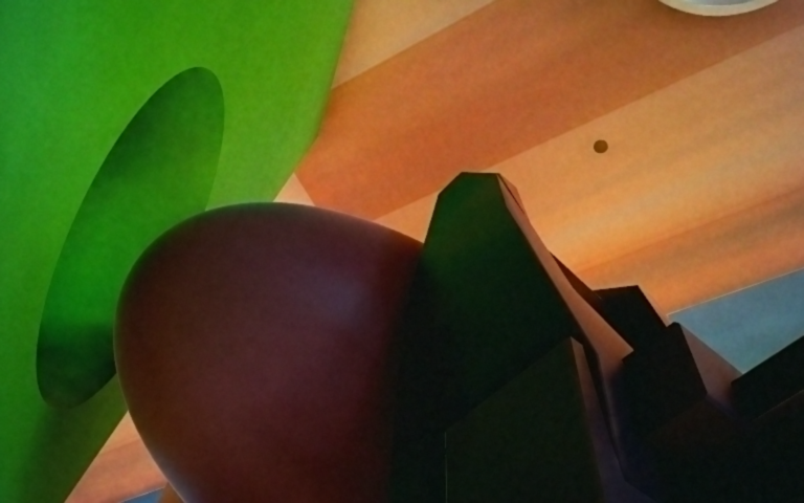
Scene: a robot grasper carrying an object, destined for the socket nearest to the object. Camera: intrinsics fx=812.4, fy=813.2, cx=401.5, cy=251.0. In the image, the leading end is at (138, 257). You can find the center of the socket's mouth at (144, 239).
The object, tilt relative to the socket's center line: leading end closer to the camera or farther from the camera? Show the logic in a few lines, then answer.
If it were straight, the object would be seen about 73° from end-on
It's seen about 87° from end-on
Its tail end leans 87 - 73 = 14° farther from the camera, so its leading end points closer to the camera
Answer: Closer

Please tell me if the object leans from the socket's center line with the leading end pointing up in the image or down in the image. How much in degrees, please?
12° up

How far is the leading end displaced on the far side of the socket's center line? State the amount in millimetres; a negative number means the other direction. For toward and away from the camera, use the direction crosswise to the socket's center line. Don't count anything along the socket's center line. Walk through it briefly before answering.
Leading end at (138, 257), socket at (144, 239)
Gap along the axis ≈ 3.1 mm
Pushed straight in, it lands at (111, 246)
Its miss has a component of 27.3 px closer to the camera
Scale that way ≈ 3.02 px/mm
Offset = 27.3 / 3.02 = 9.0 mm
Answer: -9.0
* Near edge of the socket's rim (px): (78, 209)
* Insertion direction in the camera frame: [-0.93, -0.38, 0.01]
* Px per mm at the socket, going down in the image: 8.8
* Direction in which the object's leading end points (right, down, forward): [-0.79, -0.58, -0.20]
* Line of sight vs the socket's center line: 73°
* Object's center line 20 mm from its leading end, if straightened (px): (318, 331)
